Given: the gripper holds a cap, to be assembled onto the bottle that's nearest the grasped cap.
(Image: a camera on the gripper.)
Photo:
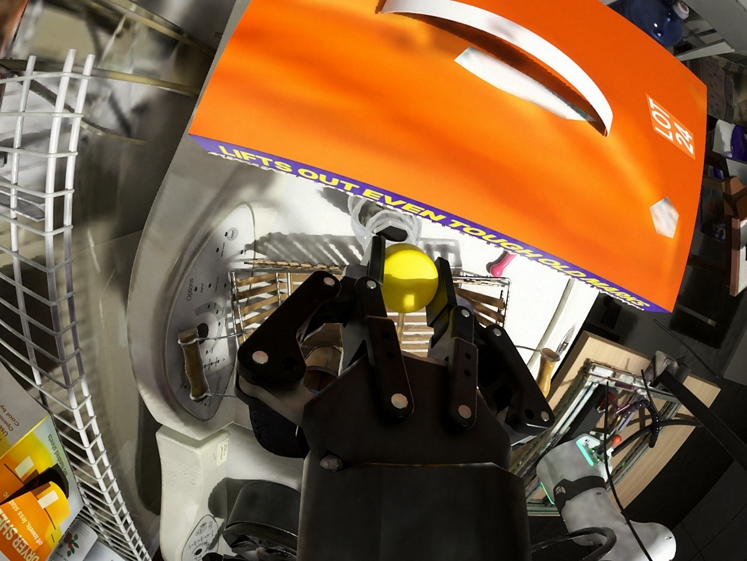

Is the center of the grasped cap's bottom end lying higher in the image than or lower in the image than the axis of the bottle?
Lower

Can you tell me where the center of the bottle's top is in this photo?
(392, 246)

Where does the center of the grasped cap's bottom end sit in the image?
(402, 274)

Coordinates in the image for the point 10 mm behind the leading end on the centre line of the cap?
(405, 279)

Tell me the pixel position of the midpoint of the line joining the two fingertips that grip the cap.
(404, 260)

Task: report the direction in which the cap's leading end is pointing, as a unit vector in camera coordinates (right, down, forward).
[-0.11, -0.30, 0.95]

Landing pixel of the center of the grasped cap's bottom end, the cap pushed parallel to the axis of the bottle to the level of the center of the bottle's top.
(399, 259)

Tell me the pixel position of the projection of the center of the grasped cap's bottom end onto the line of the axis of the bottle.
(393, 259)

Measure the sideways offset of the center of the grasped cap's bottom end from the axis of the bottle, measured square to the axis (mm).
10.0
